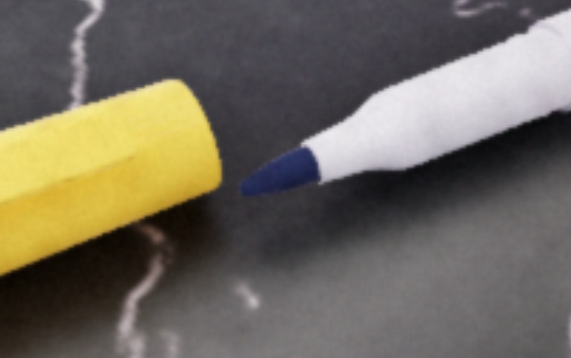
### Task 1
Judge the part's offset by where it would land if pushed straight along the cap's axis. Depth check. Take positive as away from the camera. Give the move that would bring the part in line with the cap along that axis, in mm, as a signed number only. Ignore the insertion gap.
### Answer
+4.8
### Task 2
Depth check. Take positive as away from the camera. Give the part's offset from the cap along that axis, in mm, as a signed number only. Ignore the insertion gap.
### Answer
-4.8
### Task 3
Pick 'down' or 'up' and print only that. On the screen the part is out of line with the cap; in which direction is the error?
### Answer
down
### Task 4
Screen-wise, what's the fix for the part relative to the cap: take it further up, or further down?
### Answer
Take it further up on the screen.
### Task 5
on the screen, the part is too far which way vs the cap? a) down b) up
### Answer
a
